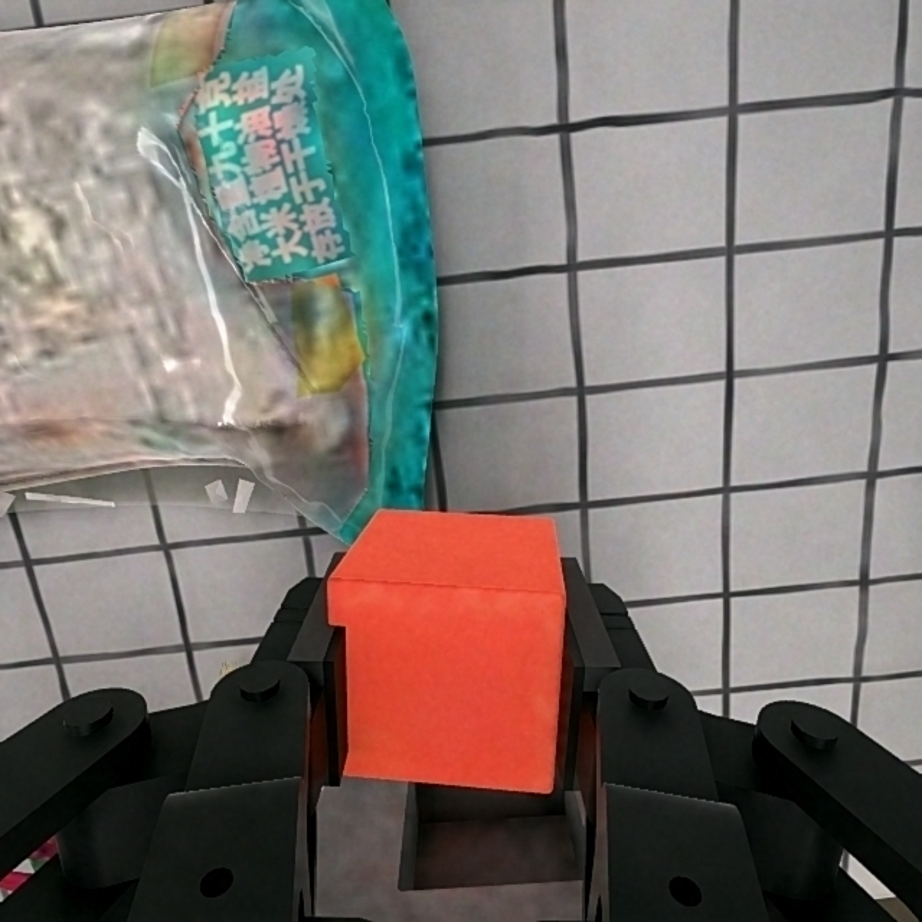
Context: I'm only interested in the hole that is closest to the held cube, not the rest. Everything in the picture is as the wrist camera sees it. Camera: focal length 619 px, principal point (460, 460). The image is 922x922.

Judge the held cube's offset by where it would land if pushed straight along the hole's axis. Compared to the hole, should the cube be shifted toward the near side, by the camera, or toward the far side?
Toward the far side, 10 mm.

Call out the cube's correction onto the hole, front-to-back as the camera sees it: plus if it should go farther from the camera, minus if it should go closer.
+10 mm

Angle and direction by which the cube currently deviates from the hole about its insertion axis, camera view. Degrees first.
5.7° clockwise

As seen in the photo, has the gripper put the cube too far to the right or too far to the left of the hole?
It has put it too far to the left.

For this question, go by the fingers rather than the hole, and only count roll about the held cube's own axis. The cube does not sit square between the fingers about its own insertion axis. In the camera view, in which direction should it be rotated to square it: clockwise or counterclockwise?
Counterclockwise

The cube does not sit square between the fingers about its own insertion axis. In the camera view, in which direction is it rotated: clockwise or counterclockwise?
Clockwise

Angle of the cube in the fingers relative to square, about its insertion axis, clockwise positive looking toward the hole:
+5.5°

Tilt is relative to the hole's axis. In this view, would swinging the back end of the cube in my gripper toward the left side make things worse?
No

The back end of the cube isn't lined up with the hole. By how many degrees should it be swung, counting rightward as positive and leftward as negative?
-5.3°

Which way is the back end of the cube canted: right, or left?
It's canted right.
